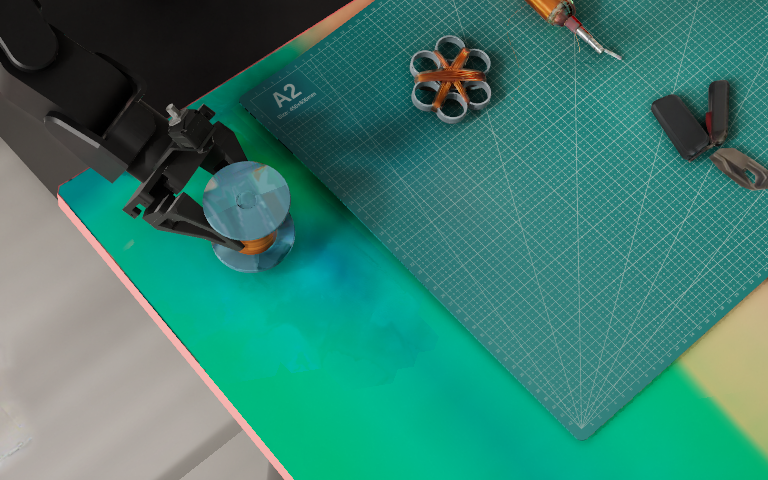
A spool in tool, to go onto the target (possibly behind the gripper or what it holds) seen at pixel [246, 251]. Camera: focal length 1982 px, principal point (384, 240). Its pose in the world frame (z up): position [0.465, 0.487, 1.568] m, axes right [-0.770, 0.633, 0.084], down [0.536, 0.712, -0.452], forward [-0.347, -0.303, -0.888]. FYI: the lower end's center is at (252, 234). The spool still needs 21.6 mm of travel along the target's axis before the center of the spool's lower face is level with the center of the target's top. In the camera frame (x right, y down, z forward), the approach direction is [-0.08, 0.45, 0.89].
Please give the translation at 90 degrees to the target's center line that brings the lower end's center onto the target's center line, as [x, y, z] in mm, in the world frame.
[7.4, 0.8, 0.0]
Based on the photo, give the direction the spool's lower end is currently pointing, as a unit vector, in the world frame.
[-0.09, 0.05, -0.99]
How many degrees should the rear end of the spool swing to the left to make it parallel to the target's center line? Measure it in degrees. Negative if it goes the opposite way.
-6
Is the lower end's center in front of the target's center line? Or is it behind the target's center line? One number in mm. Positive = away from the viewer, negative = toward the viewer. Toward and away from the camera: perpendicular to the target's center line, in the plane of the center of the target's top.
5.4
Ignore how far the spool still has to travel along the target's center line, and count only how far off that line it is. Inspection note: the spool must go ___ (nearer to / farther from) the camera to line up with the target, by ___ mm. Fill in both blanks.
Nearer to, 5.4 mm
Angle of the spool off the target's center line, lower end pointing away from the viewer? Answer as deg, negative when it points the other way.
1
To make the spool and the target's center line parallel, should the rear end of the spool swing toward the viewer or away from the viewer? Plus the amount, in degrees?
Away, 1°
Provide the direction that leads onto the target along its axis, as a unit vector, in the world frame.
[0.00, 0.00, -1.00]
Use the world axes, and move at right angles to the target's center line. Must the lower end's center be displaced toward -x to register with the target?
No
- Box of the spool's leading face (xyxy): [210, 197, 295, 273]
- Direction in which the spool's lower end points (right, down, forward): [0.01, 0.44, 0.90]
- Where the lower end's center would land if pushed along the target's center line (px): (252, 246)
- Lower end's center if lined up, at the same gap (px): (246, 240)
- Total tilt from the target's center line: 6°
